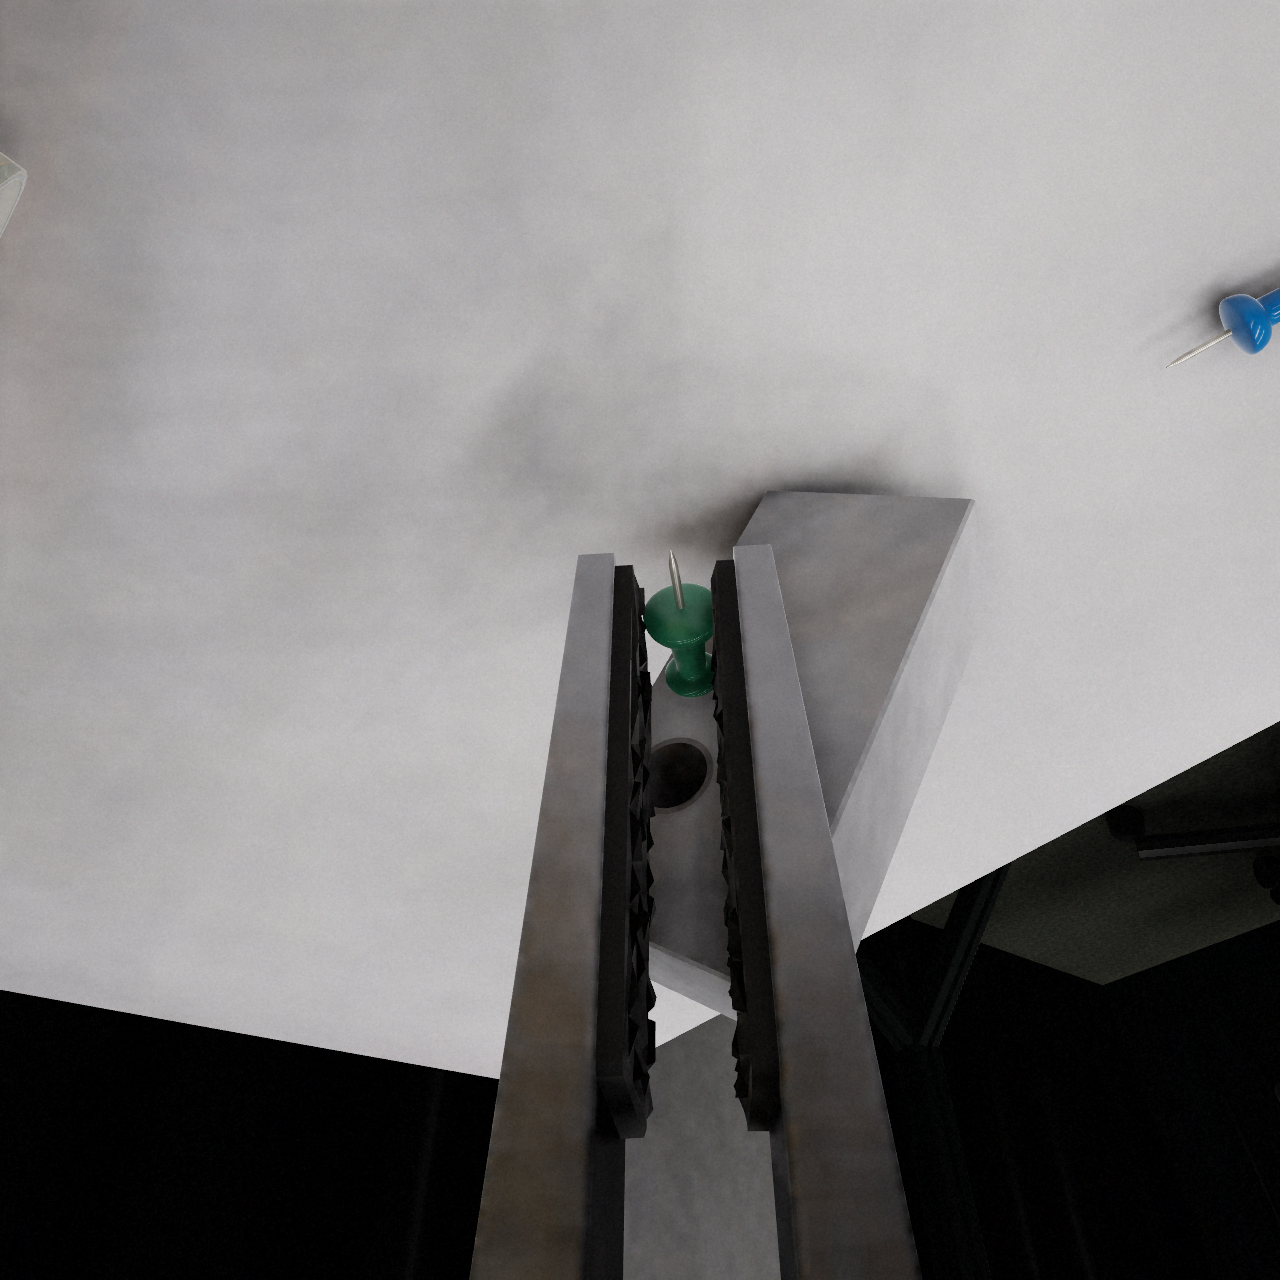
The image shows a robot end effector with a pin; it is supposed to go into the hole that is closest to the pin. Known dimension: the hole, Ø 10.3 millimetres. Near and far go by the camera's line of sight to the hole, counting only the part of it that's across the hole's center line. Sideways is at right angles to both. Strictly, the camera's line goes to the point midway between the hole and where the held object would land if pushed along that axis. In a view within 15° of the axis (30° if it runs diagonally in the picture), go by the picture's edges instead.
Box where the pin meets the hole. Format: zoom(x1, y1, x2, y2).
zoom(570, 560, 940, 930)
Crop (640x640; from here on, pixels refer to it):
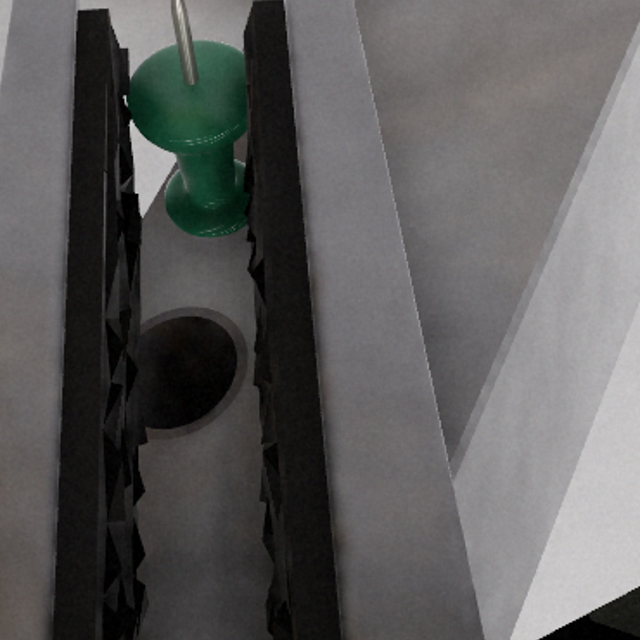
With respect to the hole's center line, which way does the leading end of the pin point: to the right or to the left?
left
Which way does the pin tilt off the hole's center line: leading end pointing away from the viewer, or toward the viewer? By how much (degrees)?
9 degrees away
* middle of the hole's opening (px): (175, 371)
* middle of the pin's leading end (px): (213, 199)
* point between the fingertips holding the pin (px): (188, 111)
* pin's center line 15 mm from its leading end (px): (187, 60)
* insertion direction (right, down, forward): [0.39, 0.63, 0.67]
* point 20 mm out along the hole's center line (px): (71, 221)
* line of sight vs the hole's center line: 39 degrees
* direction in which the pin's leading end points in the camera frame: [0.16, 0.63, 0.76]
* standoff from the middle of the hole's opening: 14.8 mm
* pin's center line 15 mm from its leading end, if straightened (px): (133, 60)
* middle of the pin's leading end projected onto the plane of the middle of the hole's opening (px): (278, 312)
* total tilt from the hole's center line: 14 degrees
